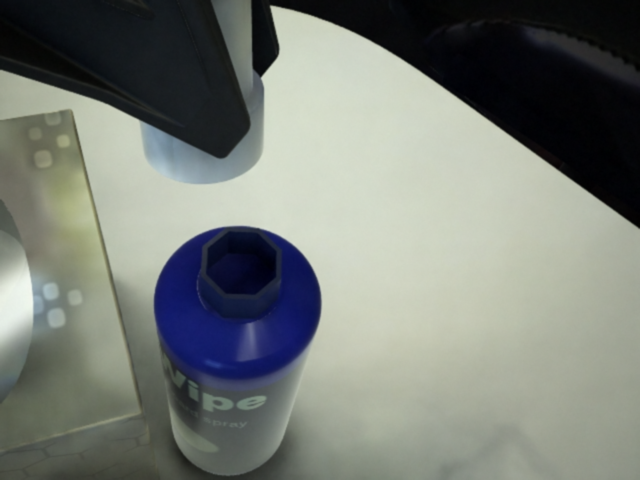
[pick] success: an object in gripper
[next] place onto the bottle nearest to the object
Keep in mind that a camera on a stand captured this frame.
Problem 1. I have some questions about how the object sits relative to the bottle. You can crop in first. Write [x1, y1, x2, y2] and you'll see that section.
[70, 0, 440, 370]
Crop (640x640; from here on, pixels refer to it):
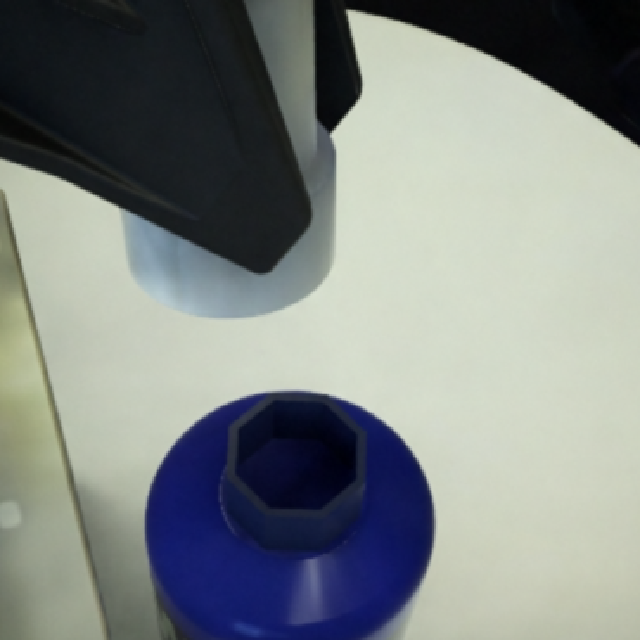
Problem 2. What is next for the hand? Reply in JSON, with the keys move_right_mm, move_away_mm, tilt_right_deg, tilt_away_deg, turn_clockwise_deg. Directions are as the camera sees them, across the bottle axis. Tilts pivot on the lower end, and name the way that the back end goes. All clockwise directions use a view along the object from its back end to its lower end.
{"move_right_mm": 10.5, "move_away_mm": -12.7, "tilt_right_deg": 3, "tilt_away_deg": -16, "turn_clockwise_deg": 0}
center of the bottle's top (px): (296, 454)
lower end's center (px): (231, 252)
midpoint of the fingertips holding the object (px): (319, 172)
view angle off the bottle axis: 26 deg
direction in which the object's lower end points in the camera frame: [-0.06, 0.70, 0.71]
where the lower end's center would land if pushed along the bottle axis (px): (233, 383)
